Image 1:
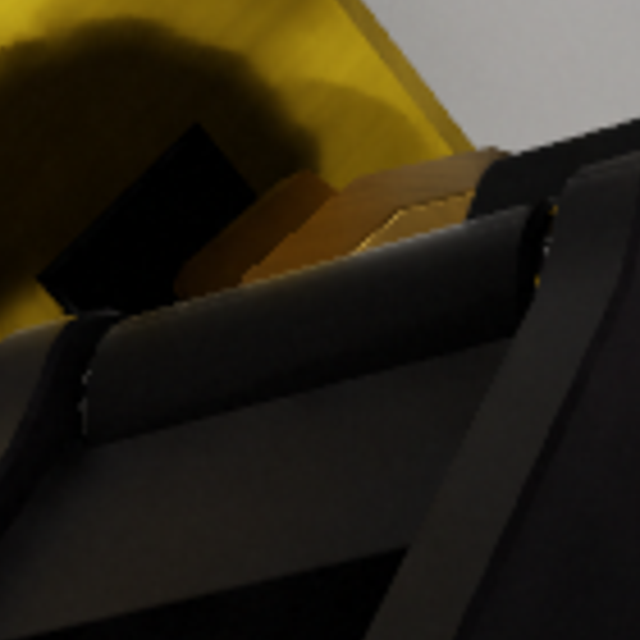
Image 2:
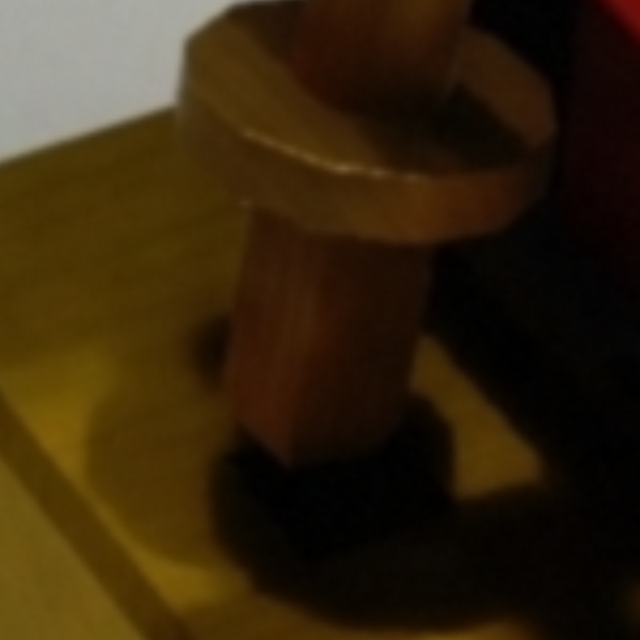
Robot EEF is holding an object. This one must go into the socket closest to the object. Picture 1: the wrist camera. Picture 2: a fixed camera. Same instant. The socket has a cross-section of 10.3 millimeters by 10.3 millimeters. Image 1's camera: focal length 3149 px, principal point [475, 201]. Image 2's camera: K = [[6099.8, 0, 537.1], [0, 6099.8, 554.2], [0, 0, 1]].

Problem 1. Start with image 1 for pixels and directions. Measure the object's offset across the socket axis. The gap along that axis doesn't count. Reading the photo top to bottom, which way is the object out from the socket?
Toward the top
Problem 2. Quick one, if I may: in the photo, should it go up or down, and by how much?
Down, 1 mm
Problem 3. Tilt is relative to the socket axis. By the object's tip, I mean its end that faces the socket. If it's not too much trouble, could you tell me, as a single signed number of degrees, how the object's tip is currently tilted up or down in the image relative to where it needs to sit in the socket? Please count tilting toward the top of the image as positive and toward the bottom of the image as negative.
+13°
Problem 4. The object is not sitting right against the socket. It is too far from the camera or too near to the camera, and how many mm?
Too far from the camera, by 2 mm.
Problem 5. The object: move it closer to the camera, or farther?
Closer
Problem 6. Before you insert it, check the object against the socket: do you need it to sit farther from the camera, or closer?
Closer
